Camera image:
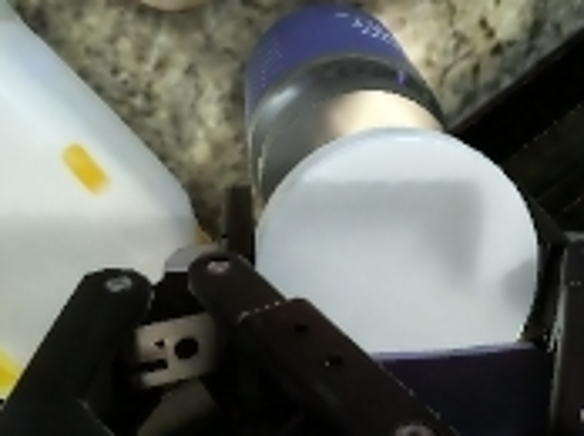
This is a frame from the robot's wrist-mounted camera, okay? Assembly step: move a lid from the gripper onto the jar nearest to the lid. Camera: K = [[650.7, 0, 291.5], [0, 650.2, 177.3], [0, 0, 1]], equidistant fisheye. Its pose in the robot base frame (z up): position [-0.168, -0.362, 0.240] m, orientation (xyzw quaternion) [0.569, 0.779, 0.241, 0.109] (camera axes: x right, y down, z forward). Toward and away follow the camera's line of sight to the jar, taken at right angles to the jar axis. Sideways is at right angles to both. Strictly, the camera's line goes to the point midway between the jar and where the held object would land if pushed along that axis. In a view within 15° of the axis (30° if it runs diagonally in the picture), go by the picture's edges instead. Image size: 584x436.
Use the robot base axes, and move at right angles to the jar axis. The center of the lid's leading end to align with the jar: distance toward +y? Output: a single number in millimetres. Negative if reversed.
2.7
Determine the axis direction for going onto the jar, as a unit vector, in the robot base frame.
[0.00, 0.00, -1.00]
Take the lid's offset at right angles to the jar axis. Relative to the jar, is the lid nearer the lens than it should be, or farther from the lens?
Nearer
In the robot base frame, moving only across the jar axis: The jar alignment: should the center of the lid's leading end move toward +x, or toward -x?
+x
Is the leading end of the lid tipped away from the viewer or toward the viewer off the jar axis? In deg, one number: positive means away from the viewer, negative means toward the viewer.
19
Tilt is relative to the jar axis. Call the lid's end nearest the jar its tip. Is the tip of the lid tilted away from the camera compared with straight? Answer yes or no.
yes
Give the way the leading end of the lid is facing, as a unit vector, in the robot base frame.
[0.31, 0.14, -0.94]
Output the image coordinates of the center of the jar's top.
(360, 183)
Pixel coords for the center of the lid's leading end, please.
(392, 269)
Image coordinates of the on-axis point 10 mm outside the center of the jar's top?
(367, 201)
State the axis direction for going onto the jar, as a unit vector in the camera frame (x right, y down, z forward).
[-0.11, -0.50, 0.86]
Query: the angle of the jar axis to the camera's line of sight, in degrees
33°
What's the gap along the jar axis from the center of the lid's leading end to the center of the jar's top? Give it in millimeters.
45.1 mm
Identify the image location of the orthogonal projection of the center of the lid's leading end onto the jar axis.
(397, 281)
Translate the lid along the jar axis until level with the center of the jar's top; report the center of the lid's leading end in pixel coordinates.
(355, 172)
